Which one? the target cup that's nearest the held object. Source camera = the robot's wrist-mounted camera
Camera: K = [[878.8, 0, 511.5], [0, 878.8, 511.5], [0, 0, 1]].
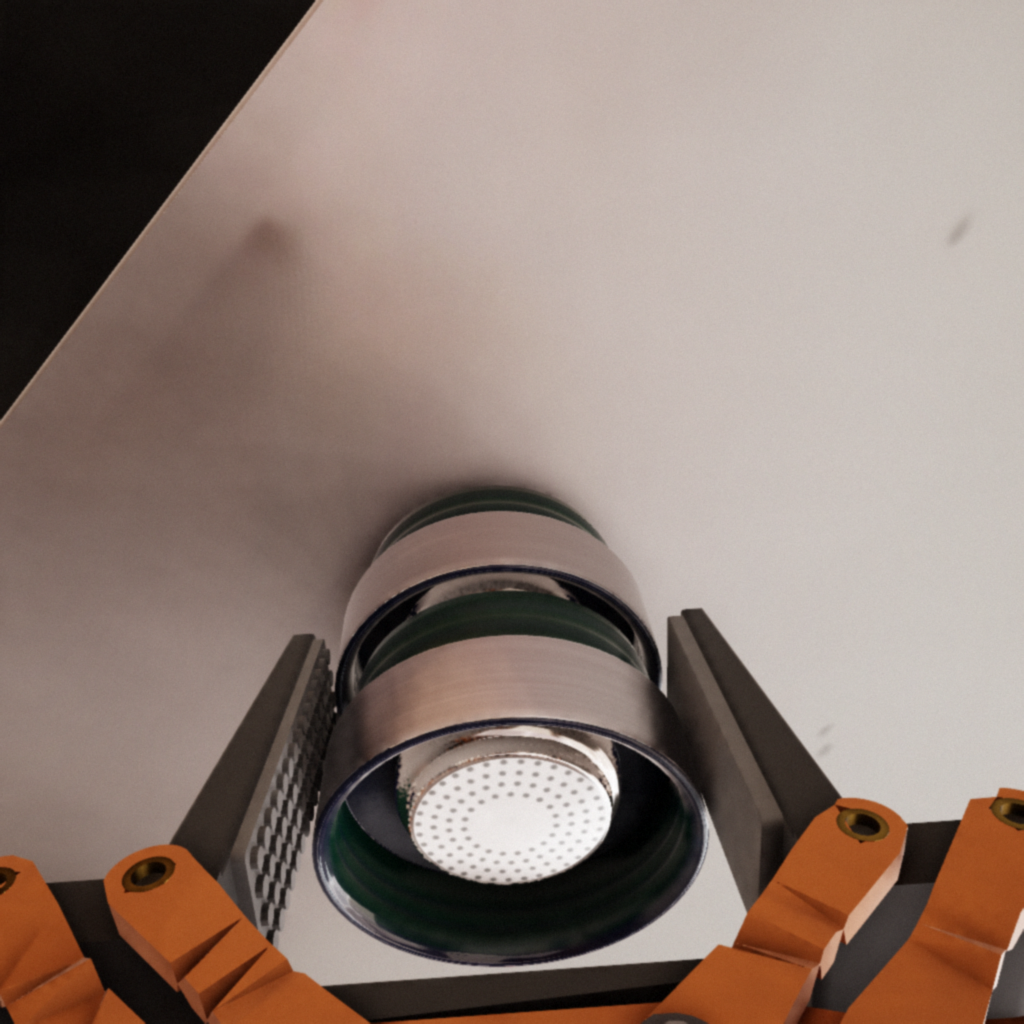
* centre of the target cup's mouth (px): (500, 698)
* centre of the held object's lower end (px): (503, 701)
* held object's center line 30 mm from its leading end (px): (510, 823)
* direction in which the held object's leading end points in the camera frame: [-0.05, -0.55, 0.83]
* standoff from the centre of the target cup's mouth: 1 mm

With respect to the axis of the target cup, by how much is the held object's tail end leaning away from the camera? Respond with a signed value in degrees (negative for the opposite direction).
1

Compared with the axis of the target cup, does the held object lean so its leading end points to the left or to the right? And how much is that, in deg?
right, 1°
